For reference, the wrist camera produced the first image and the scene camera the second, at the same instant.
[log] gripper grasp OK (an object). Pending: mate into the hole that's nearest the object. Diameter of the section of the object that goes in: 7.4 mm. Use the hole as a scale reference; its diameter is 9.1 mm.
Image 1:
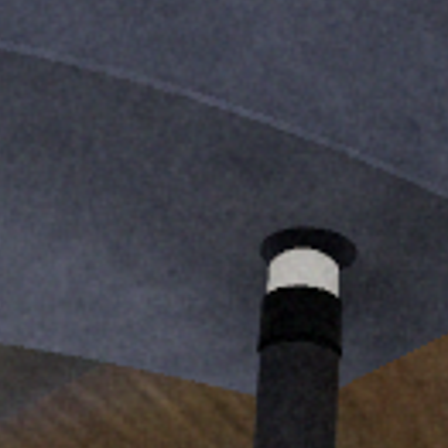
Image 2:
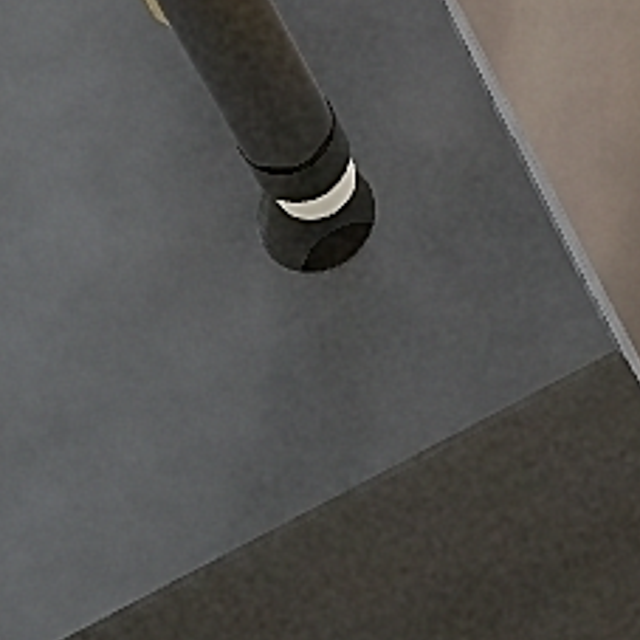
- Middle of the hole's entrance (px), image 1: [308, 251]
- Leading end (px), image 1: [304, 262]
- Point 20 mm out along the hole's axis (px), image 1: [300, 437]
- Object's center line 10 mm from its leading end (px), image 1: [299, 351]
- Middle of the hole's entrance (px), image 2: [315, 215]
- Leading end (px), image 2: [316, 185]
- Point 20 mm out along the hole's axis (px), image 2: [246, 113]
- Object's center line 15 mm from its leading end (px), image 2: [269, 99]
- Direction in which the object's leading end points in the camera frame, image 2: [0.13, 0.42, 0.90]
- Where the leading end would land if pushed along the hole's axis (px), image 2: [324, 196]
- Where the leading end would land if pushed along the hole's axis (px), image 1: [305, 243]
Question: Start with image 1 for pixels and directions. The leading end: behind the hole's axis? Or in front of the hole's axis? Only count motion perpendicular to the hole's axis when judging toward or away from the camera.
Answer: In front
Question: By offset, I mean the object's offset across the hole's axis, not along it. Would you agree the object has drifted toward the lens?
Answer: Yes
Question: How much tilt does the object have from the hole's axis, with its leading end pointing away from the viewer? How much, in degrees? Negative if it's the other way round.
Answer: +3
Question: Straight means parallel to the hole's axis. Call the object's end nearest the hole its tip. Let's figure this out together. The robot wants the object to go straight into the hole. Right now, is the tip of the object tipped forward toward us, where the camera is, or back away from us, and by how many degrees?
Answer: Back away from us, 3 degrees.
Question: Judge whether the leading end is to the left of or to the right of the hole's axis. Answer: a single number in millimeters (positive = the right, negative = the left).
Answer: -0.3
